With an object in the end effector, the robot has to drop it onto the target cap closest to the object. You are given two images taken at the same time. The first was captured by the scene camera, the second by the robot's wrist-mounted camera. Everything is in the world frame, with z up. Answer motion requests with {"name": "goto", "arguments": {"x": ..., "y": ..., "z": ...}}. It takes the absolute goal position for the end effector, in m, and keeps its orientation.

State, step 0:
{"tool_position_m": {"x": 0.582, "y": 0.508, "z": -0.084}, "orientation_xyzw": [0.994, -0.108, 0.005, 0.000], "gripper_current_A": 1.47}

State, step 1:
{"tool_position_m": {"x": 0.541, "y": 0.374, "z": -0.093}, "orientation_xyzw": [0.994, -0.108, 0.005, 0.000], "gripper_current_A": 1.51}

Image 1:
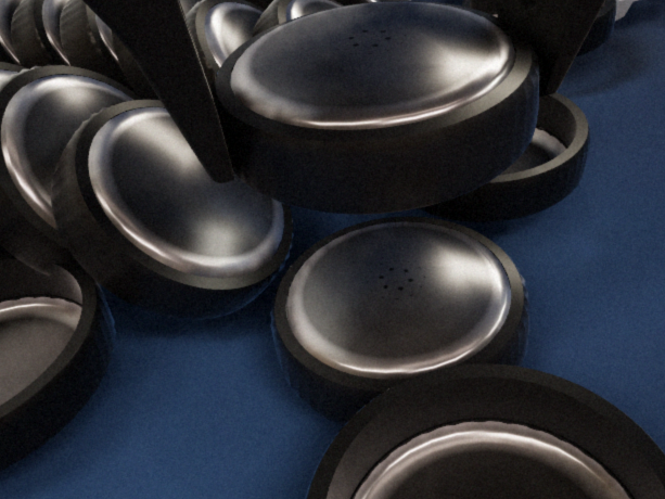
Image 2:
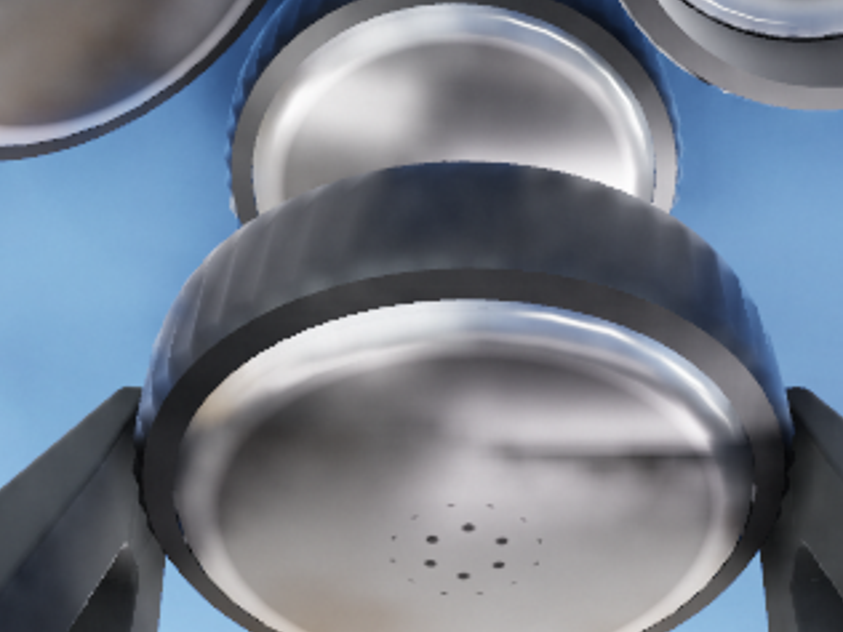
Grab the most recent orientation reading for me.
[0.994, -0.108, 0.005, 0.000]

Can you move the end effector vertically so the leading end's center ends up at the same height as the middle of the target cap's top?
{"name": "goto", "arguments": {"x": 0.541, "y": 0.374, "z": -0.131}}

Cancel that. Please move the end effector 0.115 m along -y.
{"name": "goto", "arguments": {"x": 0.541, "y": 0.259, "z": -0.093}}
